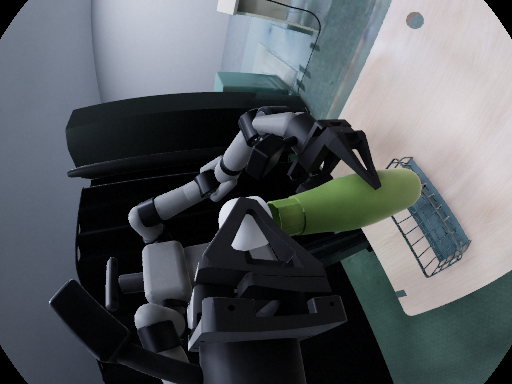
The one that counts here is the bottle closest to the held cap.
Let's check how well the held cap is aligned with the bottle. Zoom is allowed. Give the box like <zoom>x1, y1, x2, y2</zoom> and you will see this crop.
<zoom>200, 160, 310, 270</zoom>
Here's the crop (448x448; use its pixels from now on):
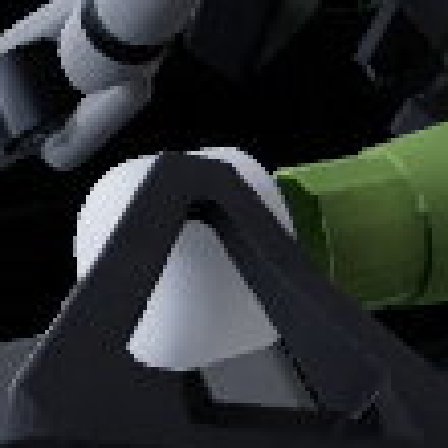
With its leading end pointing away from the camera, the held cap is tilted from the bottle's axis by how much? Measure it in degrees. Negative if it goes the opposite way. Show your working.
If it were straight, the held cap would be seen about 69° from end-on
It's seen about 55° from end-on
Its rear end leans 69 - 55 = 14° closer to the camera, so its leading end points farther from the camera
So: 14
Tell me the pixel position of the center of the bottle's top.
[294, 247]
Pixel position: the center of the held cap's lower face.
[234, 249]
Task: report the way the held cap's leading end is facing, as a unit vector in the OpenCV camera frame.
[0.81, -0.09, 0.58]
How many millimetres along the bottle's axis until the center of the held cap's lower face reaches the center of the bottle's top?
19.6 mm
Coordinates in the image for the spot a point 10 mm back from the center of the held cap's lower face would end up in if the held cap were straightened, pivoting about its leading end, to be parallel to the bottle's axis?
[189, 258]
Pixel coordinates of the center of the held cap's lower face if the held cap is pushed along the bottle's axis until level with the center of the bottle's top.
[316, 231]
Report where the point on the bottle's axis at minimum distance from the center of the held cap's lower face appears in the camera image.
[216, 264]
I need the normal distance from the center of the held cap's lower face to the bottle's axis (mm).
13.2
